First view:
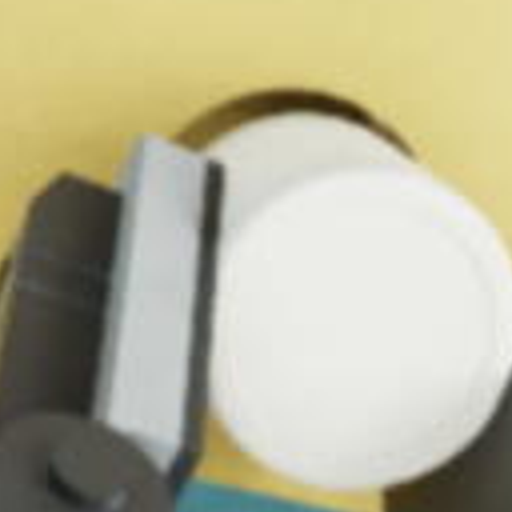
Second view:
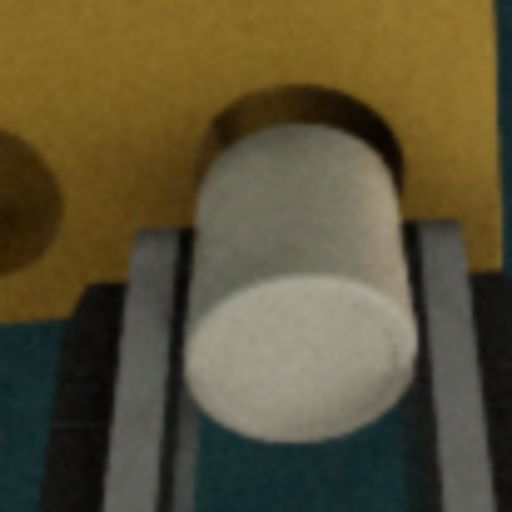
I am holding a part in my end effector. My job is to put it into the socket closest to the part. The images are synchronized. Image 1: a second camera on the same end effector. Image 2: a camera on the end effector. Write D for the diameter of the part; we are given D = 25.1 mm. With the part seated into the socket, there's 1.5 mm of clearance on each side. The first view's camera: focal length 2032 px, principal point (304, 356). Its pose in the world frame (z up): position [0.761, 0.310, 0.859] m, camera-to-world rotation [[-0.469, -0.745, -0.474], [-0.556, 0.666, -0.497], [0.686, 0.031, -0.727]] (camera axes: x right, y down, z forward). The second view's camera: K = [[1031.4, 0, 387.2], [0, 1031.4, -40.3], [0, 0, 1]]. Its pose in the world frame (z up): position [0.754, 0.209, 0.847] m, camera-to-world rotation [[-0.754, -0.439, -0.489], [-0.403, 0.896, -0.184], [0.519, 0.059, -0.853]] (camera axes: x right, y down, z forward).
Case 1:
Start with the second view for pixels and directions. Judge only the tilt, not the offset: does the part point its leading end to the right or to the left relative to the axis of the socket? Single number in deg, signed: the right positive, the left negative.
-4
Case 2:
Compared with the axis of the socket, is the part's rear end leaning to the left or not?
no
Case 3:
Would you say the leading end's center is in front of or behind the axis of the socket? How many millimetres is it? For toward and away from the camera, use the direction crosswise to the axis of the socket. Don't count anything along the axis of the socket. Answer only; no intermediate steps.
in front, 0.1 mm
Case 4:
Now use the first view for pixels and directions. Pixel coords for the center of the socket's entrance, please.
(286, 247)
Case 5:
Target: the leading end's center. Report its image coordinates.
(296, 257)
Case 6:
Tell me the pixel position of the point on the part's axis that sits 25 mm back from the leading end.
(360, 331)
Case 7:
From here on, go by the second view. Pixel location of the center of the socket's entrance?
(299, 173)
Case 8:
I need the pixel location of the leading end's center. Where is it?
(297, 202)
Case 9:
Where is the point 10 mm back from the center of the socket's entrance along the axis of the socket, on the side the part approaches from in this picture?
(295, 223)
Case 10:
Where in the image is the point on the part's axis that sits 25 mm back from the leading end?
(301, 359)
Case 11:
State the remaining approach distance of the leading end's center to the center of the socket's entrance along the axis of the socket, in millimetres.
6.2 mm
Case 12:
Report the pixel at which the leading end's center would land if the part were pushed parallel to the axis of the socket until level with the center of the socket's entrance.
(299, 172)
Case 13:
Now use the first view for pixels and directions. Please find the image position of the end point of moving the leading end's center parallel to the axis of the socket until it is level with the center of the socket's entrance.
(286, 245)
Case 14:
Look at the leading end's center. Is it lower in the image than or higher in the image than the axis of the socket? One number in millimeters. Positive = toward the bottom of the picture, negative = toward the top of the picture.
-0.1
